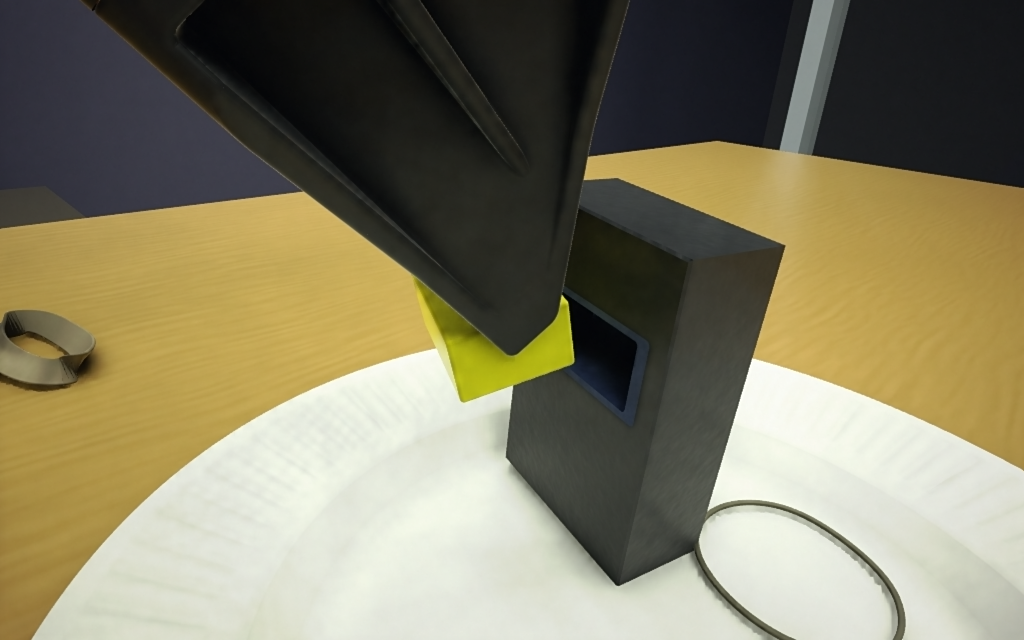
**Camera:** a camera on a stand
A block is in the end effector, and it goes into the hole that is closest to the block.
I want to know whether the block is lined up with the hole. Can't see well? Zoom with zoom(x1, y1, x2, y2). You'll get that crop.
zoom(420, 130, 810, 520)
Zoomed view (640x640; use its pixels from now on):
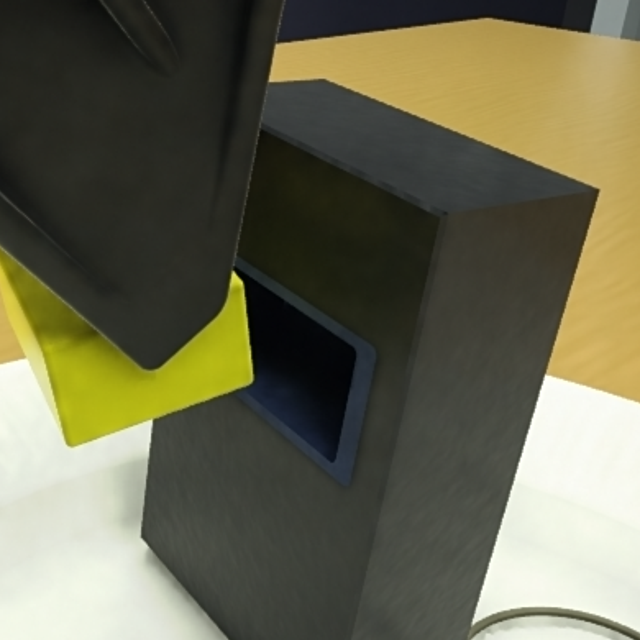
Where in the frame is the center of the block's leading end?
(202, 273)
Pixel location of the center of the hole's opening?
(269, 351)
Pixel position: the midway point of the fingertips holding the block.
(138, 269)
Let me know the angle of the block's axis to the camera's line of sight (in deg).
75 deg
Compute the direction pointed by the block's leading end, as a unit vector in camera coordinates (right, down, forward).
[0.93, -0.31, 0.20]
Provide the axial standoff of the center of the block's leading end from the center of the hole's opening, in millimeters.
8.0 mm
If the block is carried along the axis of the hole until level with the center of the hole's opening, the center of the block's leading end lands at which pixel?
(251, 264)
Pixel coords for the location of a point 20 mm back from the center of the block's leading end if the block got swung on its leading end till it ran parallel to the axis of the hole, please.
(67, 296)
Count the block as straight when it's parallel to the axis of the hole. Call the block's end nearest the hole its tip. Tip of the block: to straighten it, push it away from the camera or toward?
Away
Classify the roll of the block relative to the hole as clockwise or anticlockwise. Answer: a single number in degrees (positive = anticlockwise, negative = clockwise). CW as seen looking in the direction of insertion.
-3
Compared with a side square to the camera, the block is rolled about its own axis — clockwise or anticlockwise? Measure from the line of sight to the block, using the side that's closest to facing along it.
clockwise
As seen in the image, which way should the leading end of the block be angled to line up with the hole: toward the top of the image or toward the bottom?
bottom
